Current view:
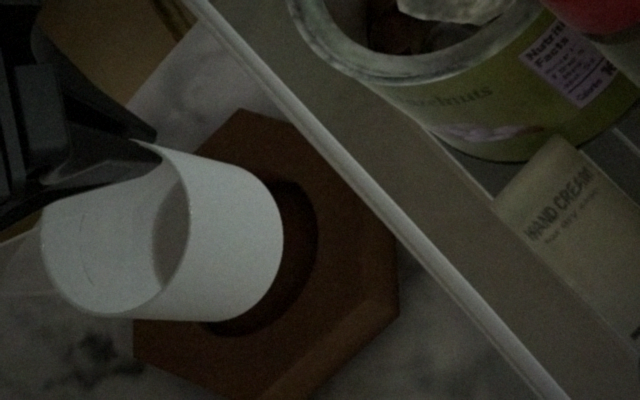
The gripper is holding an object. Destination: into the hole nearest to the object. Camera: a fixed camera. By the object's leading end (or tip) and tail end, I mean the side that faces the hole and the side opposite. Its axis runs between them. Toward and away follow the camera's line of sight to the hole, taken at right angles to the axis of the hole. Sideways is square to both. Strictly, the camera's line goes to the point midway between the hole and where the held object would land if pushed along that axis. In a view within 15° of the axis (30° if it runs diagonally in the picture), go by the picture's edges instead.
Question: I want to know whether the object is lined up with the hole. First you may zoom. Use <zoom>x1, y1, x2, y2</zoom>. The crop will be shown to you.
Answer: <zoom>70, 70, 400, 400</zoom>
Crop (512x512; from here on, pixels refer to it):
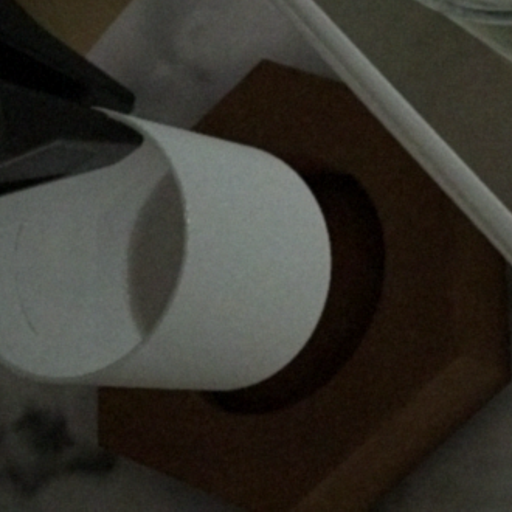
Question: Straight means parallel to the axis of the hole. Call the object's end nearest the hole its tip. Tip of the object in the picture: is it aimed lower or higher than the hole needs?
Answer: higher
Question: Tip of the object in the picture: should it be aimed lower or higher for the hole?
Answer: lower
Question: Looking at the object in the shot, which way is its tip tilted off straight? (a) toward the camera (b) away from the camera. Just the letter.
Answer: b
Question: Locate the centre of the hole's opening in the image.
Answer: (268, 282)
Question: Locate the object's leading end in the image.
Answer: (229, 267)
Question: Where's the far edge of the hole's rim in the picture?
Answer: (175, 234)
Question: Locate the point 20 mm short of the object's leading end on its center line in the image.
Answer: (165, 259)
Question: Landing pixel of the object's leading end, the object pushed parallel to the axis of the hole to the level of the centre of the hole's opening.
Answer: (265, 286)
